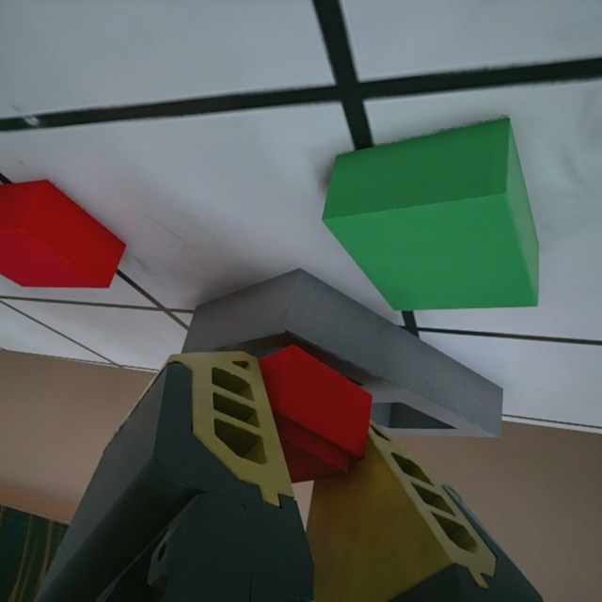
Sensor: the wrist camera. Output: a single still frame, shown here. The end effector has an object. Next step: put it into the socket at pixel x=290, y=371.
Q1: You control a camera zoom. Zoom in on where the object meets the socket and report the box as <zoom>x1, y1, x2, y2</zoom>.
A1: <zoom>110, 220, 480, 590</zoom>
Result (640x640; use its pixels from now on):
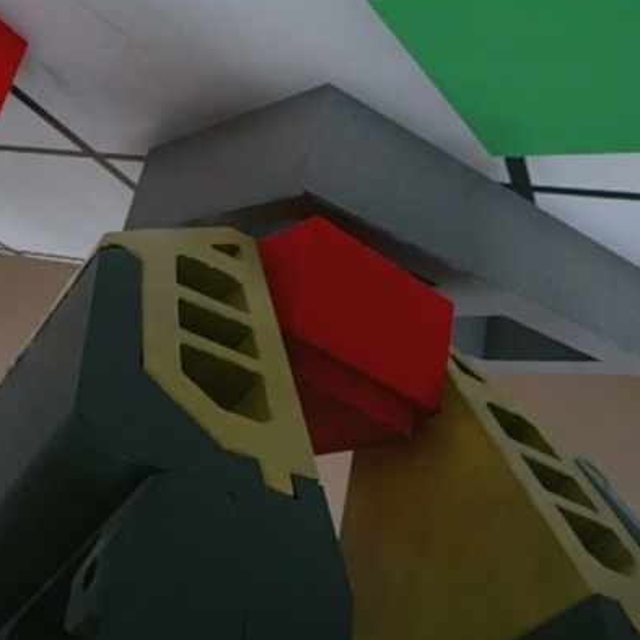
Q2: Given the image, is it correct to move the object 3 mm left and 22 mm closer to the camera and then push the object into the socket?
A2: No. That move goes the wrong way. Tilt the object's rear end 13 degrees farther from the camera, pivoting on its leading end. Move the object 3 mm left and 22 mm farther from the camera. Then slide it straight in.
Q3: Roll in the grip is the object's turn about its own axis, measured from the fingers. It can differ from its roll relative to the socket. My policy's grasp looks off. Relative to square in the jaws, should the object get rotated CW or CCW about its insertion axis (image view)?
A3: CCW
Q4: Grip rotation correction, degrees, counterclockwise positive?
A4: +8°
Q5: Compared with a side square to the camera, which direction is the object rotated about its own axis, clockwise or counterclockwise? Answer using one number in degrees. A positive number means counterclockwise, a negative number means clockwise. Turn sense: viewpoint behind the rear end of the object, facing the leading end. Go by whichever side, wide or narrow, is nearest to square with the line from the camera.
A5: -36
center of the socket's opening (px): [312, 262]
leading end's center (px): [326, 284]
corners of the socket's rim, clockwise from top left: [189, 239], [298, 218], [441, 285], [323, 294]
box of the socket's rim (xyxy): [189, 218, 441, 294]
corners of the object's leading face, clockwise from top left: [202, 266], [317, 214], [456, 303], [333, 339]
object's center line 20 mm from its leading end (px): [301, 396]
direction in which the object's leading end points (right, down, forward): [0.19, -0.78, 0.59]
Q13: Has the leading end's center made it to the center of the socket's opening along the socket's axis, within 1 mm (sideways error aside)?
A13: no
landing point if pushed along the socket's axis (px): [337, 233]
